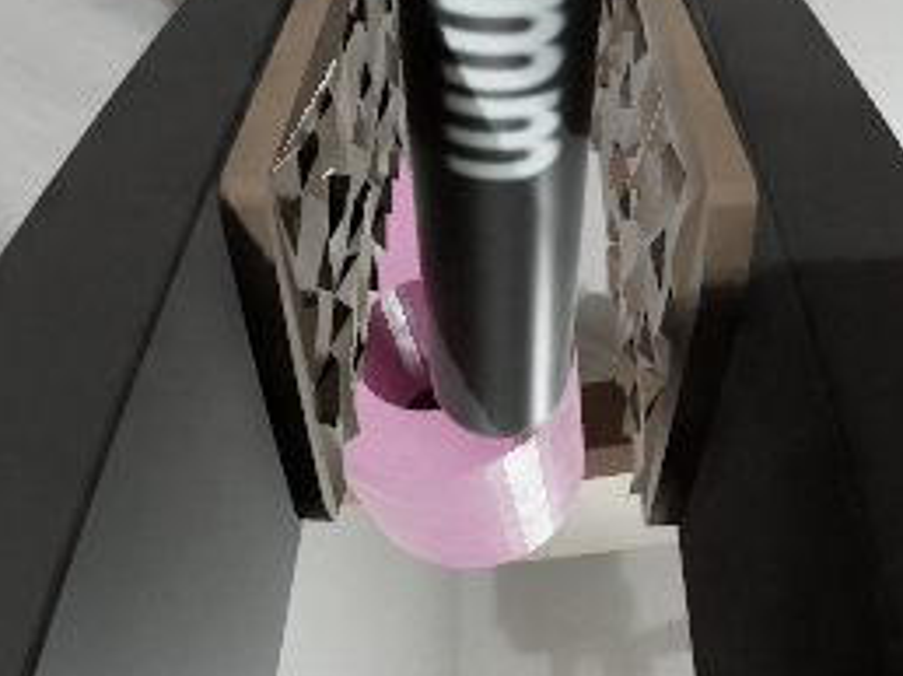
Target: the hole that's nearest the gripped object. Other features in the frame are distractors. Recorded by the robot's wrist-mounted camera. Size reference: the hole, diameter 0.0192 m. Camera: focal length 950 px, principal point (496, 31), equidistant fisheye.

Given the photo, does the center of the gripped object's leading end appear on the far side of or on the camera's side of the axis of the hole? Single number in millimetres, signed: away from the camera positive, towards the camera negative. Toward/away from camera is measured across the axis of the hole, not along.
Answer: -10

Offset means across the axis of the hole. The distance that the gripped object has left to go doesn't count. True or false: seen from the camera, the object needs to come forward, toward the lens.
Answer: False

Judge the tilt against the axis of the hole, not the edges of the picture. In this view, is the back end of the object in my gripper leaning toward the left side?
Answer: No

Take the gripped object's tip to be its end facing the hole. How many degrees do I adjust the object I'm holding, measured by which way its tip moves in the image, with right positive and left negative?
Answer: 7°

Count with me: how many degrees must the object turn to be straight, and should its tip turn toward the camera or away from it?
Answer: 5 degrees, away from the camera.

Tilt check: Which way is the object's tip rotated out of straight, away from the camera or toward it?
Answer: The tip is rotated 5° toward the camera.
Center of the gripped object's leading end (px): (499, 387)
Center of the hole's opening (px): (427, 341)
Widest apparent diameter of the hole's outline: 153 px
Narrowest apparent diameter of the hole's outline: 132 px
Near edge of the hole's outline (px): (446, 408)
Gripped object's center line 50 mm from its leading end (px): (499, 48)
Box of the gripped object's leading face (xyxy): [434, 335, 564, 443]
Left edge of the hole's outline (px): (353, 361)
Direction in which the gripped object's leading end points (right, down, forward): [0.00, 0.80, 0.59]
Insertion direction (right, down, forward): [0.10, 0.73, 0.68]
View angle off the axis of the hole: 30°
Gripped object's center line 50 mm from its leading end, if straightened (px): (433, 99)
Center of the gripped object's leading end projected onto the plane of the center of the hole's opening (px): (501, 394)
